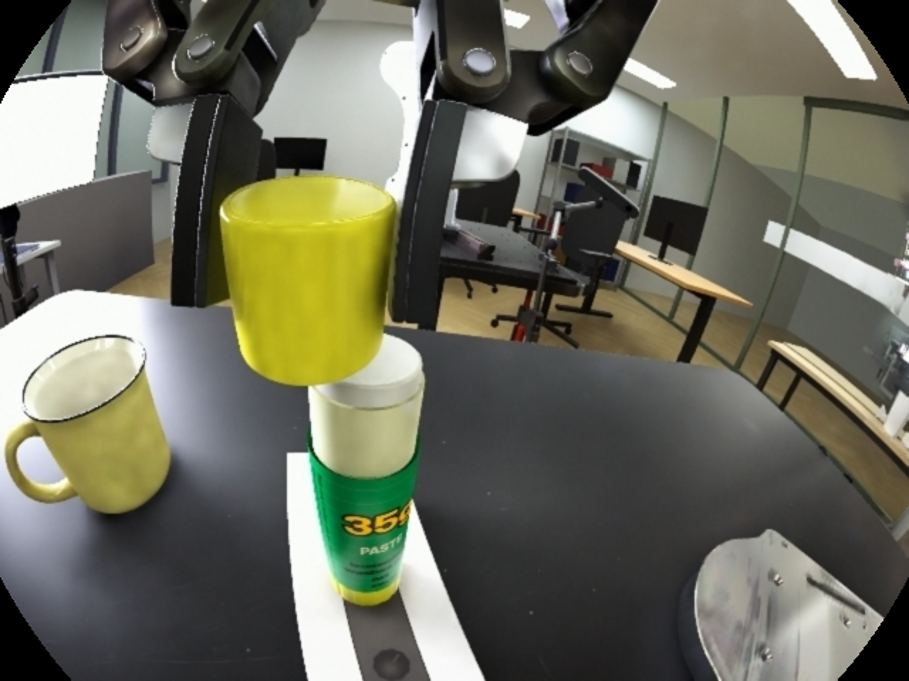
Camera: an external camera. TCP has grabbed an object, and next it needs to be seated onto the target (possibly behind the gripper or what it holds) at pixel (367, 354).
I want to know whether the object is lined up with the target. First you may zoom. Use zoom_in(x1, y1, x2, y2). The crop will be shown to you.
zoom_in(130, 130, 530, 530)
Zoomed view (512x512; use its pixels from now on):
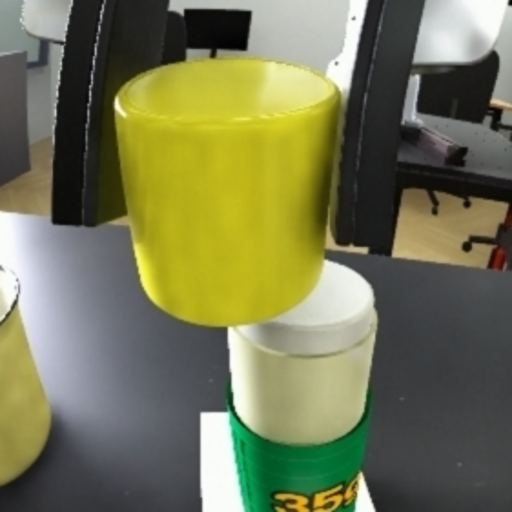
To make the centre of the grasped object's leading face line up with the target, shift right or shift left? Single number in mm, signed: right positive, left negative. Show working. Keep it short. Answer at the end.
Lower end at (231, 258), target at (304, 286)
Gap along the axis ≈ 5.8 mm
Pushed straight on, it lands at (231, 289)
Its miss has a component of 72.4 px left
Scale that way ≈ 5.82 px/mm
Offset = 72.4 / 5.82 = 12.4 mm
Answer: 12.4
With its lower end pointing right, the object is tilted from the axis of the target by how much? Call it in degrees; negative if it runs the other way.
2
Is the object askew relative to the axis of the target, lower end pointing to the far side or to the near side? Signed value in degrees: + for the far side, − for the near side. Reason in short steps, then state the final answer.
If it were straight, the object would be seen about 63° from end-on
It's seen about 52° from end-on
Its rear end leans 63 - 52 = 11° to the near side, so its lower end points to the far side
Answer: 11
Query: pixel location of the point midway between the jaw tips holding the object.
(222, 229)
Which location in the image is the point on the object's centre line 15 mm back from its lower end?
(227, 176)
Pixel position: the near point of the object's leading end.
(224, 327)
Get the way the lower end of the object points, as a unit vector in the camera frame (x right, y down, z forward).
[-0.20, 0.77, 0.61]
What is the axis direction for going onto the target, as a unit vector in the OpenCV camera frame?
[-0.17, 0.88, 0.44]
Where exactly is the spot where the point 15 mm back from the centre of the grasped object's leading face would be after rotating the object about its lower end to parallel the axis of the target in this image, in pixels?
(232, 168)
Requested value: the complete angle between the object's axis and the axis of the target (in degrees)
12
